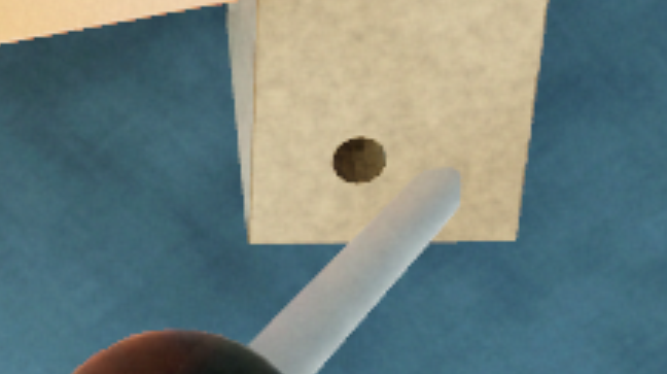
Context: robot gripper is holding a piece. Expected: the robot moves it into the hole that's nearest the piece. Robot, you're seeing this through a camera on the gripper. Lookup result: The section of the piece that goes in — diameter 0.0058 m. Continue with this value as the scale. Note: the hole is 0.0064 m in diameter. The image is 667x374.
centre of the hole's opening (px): [359, 160]
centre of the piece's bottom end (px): [449, 178]
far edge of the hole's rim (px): [364, 183]
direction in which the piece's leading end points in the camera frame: [0.34, -0.38, 0.86]
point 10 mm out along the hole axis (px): [367, 207]
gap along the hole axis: 13.3 mm
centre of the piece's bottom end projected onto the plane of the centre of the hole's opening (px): [435, 115]
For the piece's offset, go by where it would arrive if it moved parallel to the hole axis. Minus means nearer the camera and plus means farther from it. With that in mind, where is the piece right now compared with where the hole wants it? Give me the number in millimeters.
-3.6 mm
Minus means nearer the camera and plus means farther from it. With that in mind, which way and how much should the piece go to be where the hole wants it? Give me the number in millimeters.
+3.6 mm
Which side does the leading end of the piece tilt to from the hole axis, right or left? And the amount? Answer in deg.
right, 17°
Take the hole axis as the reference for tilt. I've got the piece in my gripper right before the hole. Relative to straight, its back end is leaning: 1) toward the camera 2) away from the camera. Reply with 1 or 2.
1
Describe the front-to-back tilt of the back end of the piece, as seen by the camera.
Leaning toward the camera
